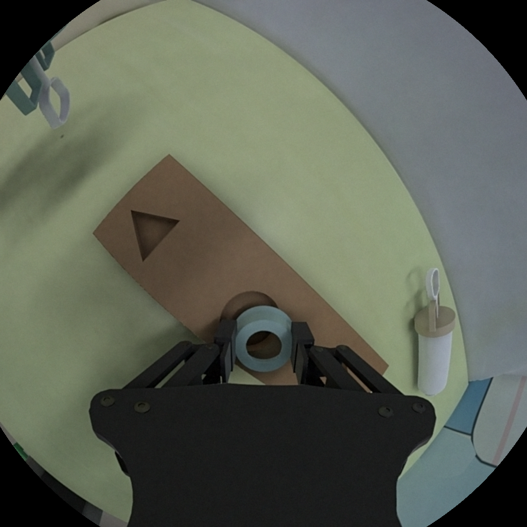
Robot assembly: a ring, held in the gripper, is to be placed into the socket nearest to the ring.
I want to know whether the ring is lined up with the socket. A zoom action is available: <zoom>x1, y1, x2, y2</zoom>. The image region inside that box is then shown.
<zoom>190, 240, 350, 400</zoom>
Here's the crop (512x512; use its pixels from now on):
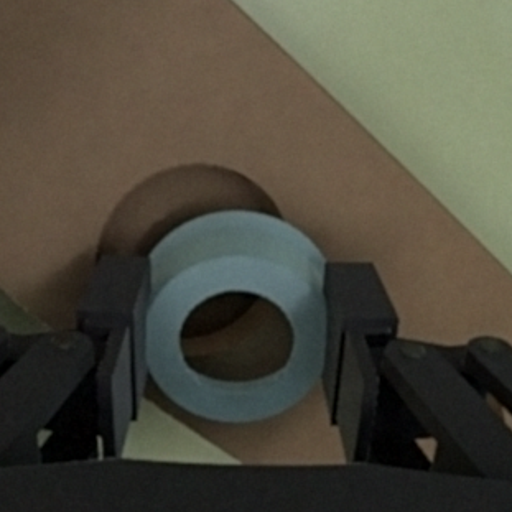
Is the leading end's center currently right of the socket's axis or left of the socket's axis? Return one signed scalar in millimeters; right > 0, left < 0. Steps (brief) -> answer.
Leading end at (236, 307), socket at (196, 262)
Gap along the axis ≈ 6.4 mm
Pushed straight in, it lands at (226, 297)
Its miss has a component of 30.1 px right
Scale that way ≈ 5.32 px/mm
Offset = 30.1 / 5.32 = 5.7 mm
Answer: 5.7
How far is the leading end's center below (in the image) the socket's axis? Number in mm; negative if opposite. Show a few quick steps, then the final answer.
Leading end at (236, 307), socket at (196, 262)
Gap along the axis ≈ 6.4 mm
Pushed straight in, it lands at (226, 297)
Its miss has a component of 36.8 px down in the image
Scale that way ≈ 5.19 px/mm
Offset = 36.8 / 5.19 = 7.1 mm
Answer: 7.1
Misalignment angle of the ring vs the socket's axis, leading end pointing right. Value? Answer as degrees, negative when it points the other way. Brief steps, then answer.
Leading end at (236, 307)
10 mm back along its center line: (236, 329)
If it were straight, that would be at (252, 324)
The difference has a component of 15.3 px left
At about 5.94 px/mm, that's 15.3 / 5.94 = 2.6 mm
Its back end leans asin(2.6 / 10) = 15° that way, so its leading end points right
Answer: 15
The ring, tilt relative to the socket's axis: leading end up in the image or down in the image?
Up
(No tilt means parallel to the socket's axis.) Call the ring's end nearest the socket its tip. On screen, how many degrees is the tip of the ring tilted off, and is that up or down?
4°, up
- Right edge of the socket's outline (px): (291, 256)
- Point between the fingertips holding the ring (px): (237, 313)
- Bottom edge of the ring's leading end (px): (235, 394)
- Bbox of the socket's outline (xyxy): [96, 164, 290, 355]
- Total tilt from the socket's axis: 16°
